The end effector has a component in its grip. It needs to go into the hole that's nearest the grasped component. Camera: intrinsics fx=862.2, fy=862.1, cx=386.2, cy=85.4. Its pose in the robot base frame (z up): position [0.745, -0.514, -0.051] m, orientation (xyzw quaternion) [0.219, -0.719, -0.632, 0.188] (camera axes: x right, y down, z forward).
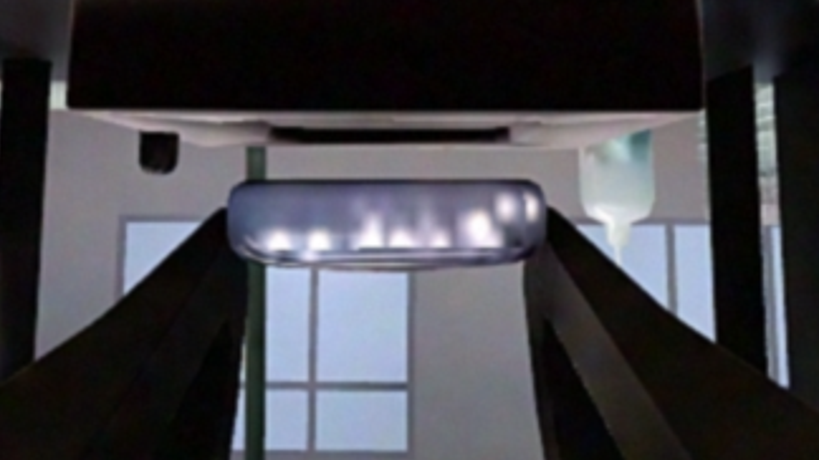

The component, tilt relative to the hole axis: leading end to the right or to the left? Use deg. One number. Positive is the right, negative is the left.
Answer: -1

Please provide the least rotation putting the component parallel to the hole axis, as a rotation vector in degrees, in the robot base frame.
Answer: [0, 1, 0]

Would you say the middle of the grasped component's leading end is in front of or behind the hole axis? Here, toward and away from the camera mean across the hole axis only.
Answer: In front

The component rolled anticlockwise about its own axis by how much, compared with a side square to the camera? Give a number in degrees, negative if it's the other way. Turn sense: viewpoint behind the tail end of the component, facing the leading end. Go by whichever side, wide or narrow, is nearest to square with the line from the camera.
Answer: -2

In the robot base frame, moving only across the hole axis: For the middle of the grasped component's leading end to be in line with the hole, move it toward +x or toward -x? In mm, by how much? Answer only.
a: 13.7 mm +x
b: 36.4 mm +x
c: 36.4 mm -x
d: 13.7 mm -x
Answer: d

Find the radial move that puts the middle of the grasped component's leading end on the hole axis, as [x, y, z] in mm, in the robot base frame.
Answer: [-13.7, 19.3, 0.0]

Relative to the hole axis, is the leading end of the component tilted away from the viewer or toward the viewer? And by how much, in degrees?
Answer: 0°

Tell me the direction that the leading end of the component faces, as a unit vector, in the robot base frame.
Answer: [0.01, 0.00, -1.00]

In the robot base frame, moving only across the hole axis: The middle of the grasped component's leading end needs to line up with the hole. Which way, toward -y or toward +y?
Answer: +y

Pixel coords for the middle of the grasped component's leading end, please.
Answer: (383, 181)

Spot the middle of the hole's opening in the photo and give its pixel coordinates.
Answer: (388, 134)

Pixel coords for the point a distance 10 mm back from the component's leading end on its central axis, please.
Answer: (383, 255)

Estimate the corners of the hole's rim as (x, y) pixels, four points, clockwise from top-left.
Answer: (211, 119), (560, 120), (513, 144), (270, 143)

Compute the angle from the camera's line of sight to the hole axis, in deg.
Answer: 86°

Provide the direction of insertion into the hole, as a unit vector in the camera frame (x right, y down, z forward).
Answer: [0.01, -0.99, 0.13]

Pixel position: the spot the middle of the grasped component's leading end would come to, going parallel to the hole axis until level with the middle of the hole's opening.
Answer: (384, 121)

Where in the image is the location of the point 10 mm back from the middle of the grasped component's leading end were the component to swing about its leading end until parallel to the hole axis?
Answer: (383, 255)

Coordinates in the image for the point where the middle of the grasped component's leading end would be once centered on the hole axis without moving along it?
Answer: (388, 184)

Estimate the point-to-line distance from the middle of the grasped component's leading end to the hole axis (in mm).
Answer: 23.7 mm
